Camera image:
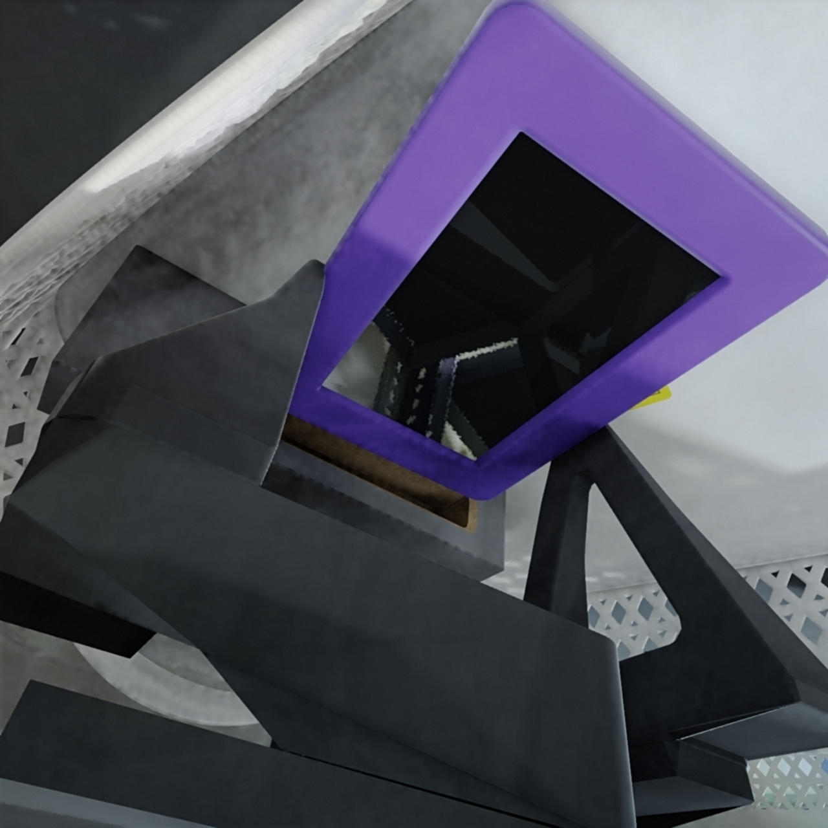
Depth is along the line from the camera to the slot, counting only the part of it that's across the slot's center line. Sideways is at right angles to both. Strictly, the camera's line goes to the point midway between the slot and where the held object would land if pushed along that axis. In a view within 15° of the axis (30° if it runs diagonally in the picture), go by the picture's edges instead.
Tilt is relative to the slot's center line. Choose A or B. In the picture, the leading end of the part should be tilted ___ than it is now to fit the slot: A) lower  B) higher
B
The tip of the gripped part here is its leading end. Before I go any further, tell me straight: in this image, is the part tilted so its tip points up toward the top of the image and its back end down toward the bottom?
No
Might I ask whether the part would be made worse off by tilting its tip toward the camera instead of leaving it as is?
No
